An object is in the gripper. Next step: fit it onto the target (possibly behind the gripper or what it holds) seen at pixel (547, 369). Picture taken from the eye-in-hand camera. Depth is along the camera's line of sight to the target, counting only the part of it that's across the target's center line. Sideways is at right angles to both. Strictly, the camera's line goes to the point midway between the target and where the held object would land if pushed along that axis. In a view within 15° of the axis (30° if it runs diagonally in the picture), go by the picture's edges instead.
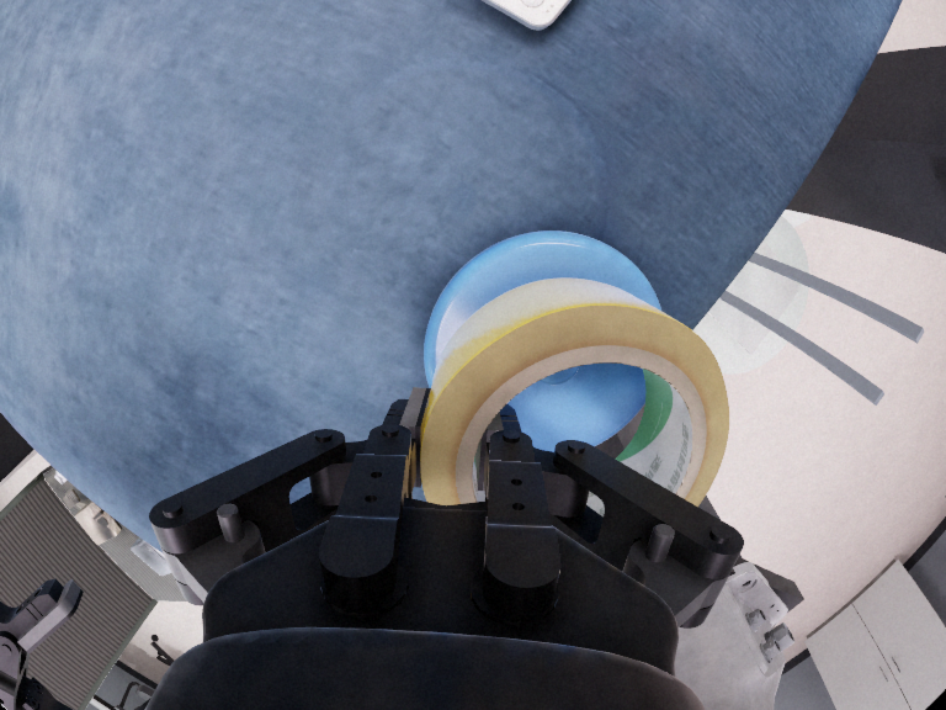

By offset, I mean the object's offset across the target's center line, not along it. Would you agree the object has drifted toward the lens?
No
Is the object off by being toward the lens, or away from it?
Away from the lens, 14.7 mm.
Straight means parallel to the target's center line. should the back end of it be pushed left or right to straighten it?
left
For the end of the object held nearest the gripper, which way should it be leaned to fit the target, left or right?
left
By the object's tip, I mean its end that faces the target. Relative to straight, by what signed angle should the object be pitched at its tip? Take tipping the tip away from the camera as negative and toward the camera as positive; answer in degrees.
+3°
